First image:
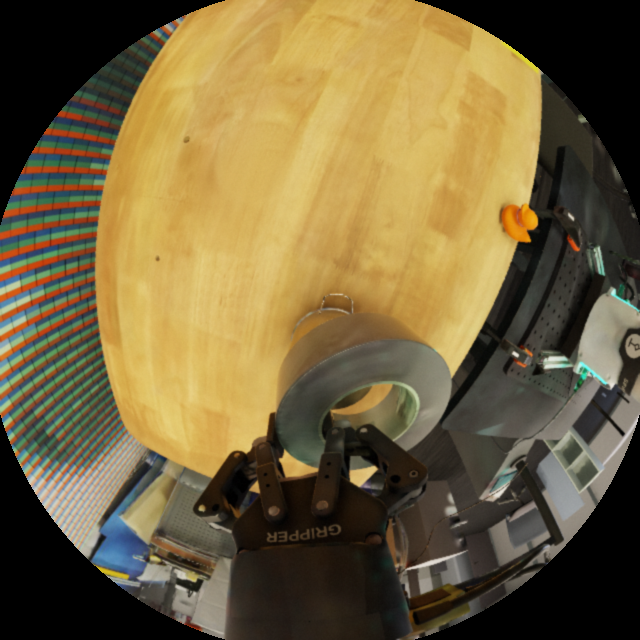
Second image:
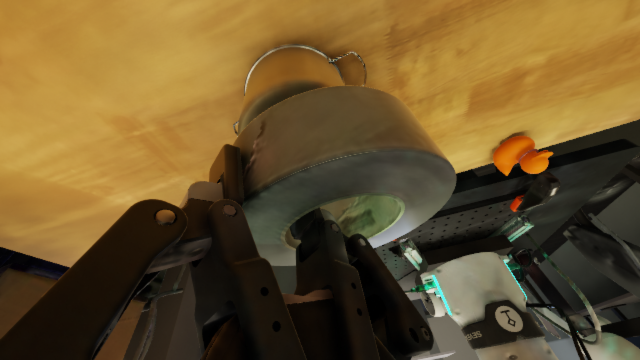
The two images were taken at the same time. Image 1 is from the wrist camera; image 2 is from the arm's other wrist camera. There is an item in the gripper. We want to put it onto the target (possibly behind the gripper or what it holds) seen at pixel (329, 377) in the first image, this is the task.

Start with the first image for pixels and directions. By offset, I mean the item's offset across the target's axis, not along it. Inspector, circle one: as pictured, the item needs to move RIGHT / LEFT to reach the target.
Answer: Left
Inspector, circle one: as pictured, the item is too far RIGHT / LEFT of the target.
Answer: Right
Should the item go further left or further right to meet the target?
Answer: left
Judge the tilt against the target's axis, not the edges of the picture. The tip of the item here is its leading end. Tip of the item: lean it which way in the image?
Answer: Right
